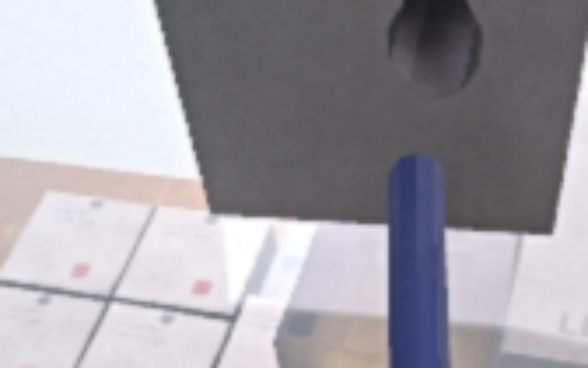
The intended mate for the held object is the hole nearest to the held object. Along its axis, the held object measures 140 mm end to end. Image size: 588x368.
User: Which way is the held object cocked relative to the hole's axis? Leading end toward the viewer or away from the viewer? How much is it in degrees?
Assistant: Toward, 9°
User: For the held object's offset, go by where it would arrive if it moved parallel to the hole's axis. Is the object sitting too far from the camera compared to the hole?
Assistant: Yes
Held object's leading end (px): (415, 177)
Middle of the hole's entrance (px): (434, 47)
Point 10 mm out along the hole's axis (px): (423, 91)
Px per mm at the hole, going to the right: 7.0
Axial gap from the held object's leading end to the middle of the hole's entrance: 20.0 mm
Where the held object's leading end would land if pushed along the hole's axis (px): (436, 87)
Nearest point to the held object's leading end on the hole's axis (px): (412, 138)
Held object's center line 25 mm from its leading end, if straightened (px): (385, 308)
